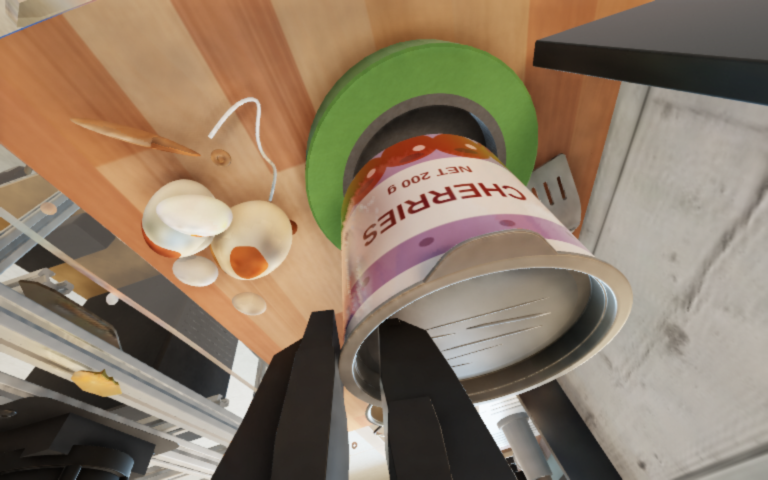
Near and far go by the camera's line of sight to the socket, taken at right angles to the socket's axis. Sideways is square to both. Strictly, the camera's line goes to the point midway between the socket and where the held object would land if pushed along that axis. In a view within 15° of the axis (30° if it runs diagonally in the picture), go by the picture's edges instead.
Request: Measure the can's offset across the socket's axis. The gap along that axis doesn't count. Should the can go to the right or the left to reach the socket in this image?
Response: The right

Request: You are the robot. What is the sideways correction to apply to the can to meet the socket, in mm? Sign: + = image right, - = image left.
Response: +7.1 mm

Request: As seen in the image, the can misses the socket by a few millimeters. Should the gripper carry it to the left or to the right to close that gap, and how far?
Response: To the right, 7.1 mm

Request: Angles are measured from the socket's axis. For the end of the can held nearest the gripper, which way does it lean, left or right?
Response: left

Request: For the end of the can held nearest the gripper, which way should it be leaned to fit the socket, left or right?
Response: right
